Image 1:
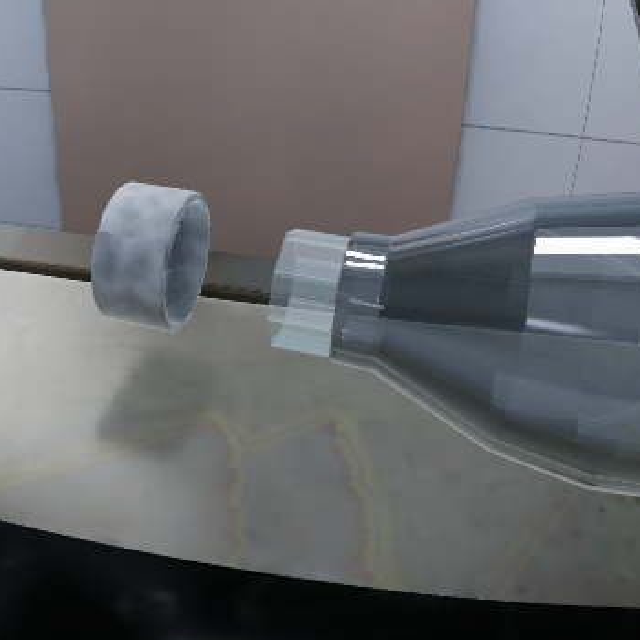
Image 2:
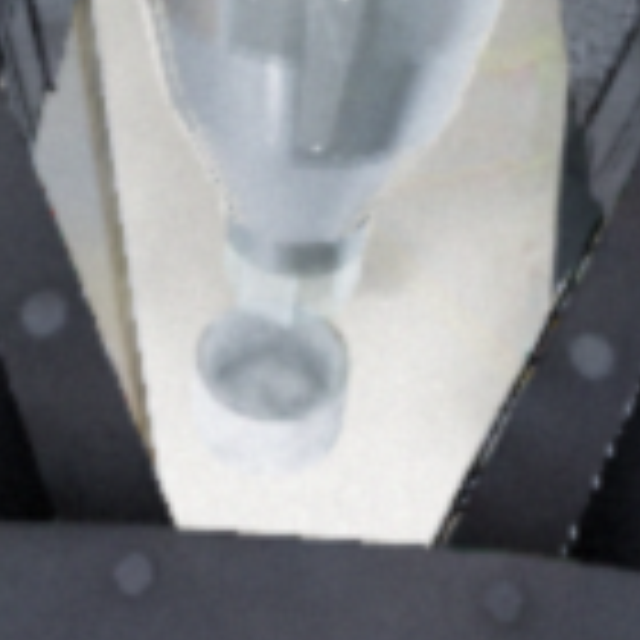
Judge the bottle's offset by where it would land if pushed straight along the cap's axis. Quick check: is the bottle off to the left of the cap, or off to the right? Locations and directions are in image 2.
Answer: It's off to the right.
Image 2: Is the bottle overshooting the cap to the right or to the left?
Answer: right
